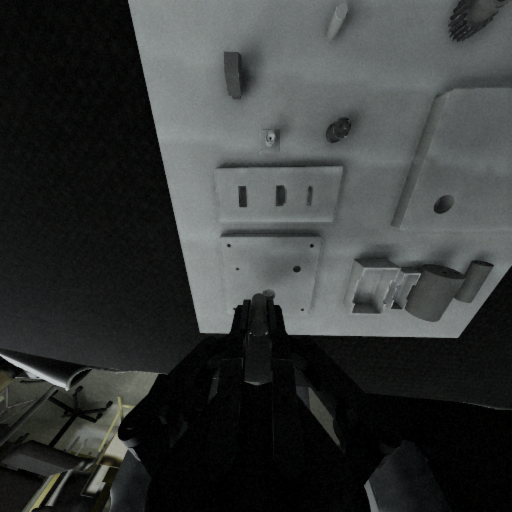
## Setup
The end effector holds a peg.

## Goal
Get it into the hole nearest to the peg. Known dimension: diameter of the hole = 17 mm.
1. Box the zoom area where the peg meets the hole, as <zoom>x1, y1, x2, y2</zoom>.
<zoom>200, 250, 320, 370</zoom>
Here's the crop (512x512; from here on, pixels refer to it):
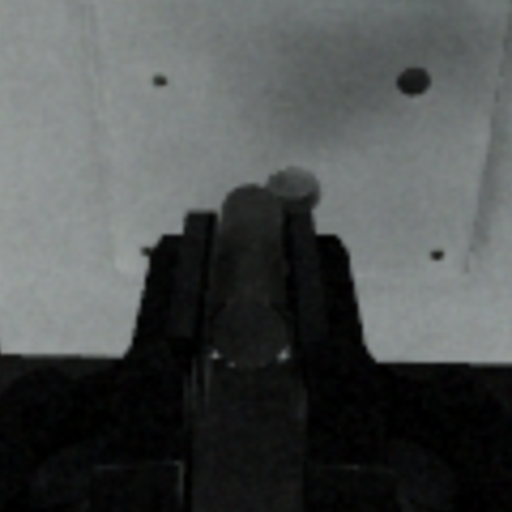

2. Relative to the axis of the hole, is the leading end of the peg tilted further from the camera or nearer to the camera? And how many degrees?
12.1° further

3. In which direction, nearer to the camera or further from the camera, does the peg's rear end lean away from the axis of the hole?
nearer

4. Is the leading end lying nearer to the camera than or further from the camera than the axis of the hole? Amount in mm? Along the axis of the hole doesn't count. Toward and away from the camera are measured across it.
10.1 mm nearer

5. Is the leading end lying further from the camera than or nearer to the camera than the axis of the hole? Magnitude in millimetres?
10.1 mm nearer

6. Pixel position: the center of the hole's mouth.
(293, 191)

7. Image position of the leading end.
(251, 212)

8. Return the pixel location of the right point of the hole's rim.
(323, 191)

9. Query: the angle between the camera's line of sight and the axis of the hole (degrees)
38.4

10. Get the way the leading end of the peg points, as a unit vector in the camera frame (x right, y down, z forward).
[0.03, -0.22, 0.98]

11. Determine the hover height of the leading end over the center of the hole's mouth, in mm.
20.8

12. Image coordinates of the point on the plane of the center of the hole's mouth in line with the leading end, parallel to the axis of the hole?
(251, 164)
